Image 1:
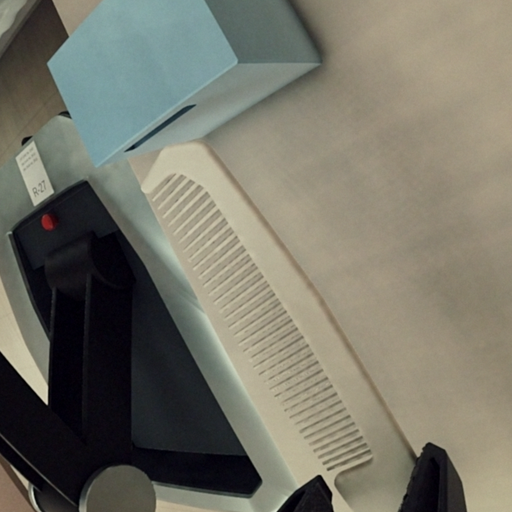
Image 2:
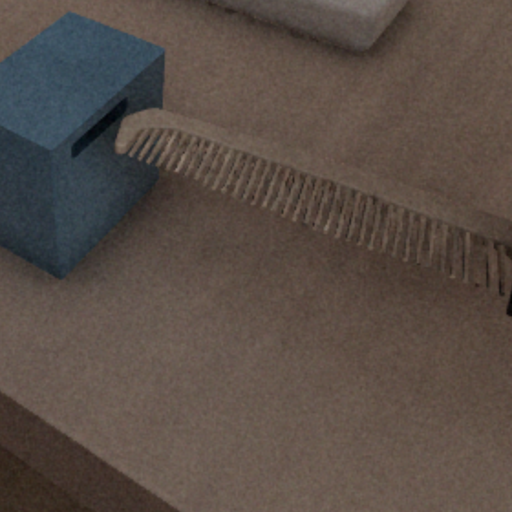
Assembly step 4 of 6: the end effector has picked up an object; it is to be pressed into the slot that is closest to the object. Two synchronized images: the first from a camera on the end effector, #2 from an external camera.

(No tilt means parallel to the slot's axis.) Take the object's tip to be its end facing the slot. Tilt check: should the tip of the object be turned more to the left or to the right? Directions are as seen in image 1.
right
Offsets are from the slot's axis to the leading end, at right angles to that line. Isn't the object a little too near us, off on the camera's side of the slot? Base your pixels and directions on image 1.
Yes
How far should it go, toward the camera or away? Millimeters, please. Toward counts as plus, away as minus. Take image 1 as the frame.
-3.7 mm
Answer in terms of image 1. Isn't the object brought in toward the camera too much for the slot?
Yes
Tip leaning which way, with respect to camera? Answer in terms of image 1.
Away from the camera.
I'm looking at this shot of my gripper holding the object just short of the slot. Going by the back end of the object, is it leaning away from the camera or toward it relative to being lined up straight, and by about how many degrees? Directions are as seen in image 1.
Toward the camera, 3°
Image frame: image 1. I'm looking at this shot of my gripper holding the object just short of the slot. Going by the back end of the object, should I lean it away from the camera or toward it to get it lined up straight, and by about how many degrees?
Away from the camera, 3°
